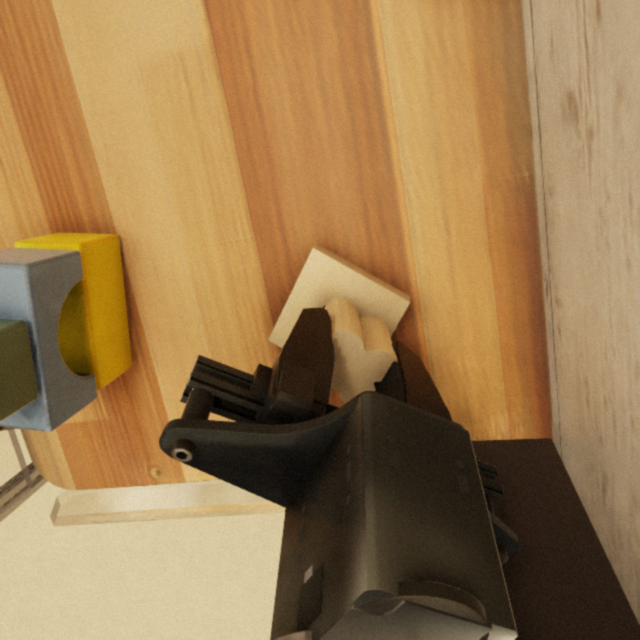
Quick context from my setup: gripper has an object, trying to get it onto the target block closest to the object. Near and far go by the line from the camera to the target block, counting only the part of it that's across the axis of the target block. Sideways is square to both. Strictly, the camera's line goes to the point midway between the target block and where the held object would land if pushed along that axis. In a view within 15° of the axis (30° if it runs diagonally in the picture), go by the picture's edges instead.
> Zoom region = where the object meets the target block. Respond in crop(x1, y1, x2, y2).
crop(180, 170, 450, 440)
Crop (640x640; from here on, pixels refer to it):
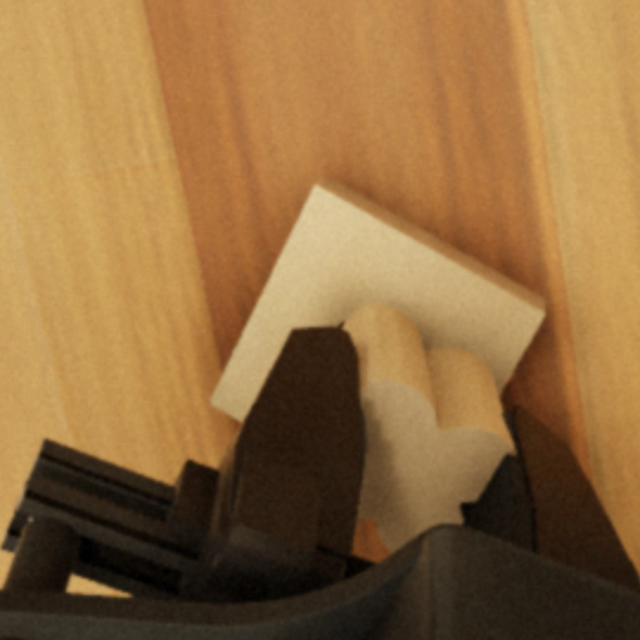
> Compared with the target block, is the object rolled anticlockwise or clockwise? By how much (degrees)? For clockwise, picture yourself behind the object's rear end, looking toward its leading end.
Clockwise, 6.8°
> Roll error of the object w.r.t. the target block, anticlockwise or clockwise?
Clockwise
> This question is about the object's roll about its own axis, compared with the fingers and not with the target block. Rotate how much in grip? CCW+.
+7.2°
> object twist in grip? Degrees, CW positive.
+7.2°
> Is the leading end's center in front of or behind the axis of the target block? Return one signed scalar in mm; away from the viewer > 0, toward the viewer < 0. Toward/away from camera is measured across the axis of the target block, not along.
1.0
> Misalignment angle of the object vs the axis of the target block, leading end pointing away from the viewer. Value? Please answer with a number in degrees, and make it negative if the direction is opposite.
-4.0
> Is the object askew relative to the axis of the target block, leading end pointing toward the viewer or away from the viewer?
Toward
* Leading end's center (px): (393, 390)
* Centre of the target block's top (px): (371, 362)
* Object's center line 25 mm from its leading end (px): (405, 471)
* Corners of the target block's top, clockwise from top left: (314, 183), (552, 309), (425, 528), (203, 410)
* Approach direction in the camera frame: [0.18, -0.28, 0.94]
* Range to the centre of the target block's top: 20.9 cm
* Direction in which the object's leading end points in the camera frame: [-0.03, -0.44, 0.90]
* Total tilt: 14.8°
